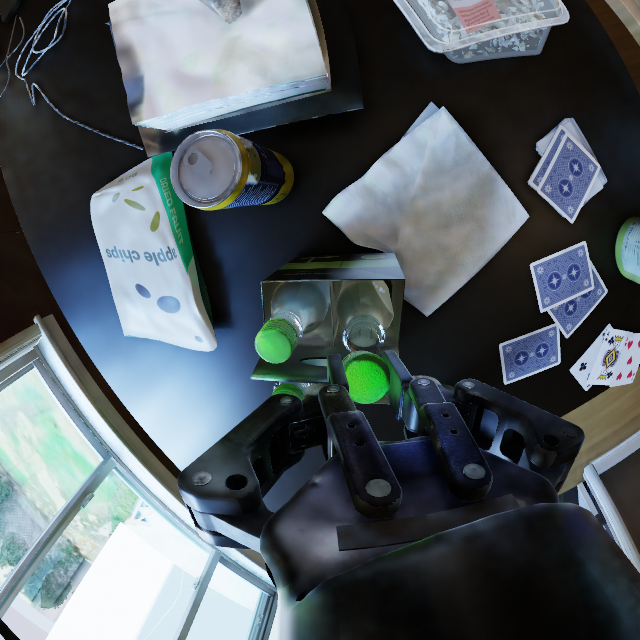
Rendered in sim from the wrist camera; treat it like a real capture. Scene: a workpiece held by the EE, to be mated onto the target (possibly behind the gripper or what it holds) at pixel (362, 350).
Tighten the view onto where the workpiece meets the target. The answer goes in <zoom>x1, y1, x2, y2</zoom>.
<zoom>300, 310, 400, 410</zoom>
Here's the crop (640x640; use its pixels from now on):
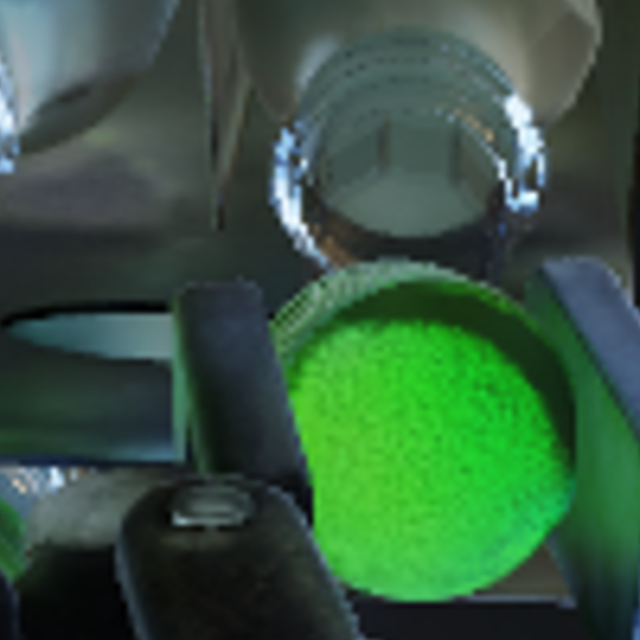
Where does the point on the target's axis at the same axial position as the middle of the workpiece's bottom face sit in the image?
(394, 406)
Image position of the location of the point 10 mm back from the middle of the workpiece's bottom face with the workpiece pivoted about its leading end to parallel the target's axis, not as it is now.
(385, 476)
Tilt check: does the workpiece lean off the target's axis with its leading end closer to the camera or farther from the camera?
Farther
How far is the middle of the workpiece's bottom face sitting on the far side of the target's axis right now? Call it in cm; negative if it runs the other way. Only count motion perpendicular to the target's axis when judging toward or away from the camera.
+0.1
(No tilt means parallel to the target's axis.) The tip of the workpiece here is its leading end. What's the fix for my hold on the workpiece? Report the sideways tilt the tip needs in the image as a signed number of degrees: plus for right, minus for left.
10.6°
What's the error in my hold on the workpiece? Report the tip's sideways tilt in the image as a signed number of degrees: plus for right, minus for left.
-10.6°
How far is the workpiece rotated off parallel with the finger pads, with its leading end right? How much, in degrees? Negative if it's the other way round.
-0.4
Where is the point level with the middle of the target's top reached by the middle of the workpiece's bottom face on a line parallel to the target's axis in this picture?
(399, 266)
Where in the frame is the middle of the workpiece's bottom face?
(390, 412)
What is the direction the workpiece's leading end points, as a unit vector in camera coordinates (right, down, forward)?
[-0.05, 0.03, 1.00]
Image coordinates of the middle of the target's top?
(403, 261)
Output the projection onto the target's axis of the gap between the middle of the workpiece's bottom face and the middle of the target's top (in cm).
2.7
